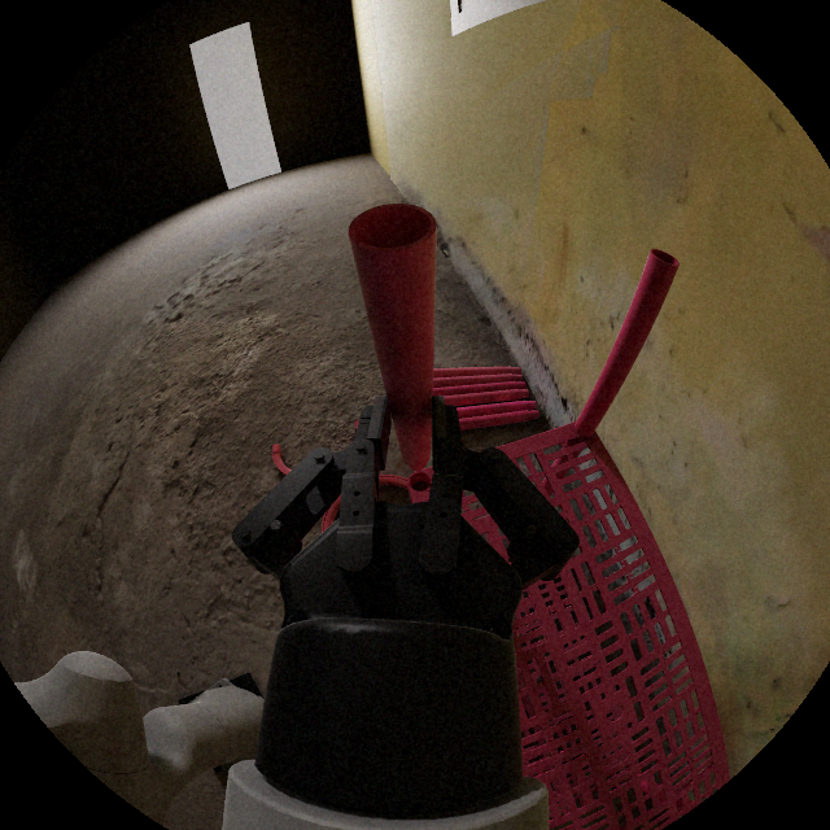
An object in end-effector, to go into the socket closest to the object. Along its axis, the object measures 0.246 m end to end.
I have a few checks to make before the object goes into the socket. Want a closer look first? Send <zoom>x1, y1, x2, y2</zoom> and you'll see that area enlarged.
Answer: <zoom>370, 370, 500, 500</zoom>
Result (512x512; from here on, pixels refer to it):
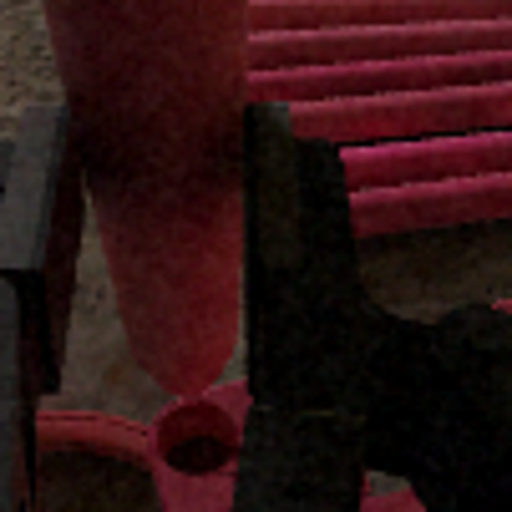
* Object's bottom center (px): [185, 359]
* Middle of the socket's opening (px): [196, 438]
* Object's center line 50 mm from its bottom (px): [178, 295]
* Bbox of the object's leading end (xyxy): [147, 323, 223, 396]
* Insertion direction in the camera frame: [0.07, 0.59, 0.81]
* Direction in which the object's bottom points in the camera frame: [0.03, 0.39, 0.92]
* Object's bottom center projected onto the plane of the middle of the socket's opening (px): [193, 420]
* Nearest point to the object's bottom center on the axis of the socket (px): [188, 378]
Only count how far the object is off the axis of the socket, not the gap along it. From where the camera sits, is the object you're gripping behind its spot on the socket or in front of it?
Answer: Behind
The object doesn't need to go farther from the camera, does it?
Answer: No, it doesn't.
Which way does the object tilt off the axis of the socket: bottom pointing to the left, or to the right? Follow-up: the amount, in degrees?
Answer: Left, 1°
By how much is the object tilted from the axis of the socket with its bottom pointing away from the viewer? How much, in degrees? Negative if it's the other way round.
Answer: 13
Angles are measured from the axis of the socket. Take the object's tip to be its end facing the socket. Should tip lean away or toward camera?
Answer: toward
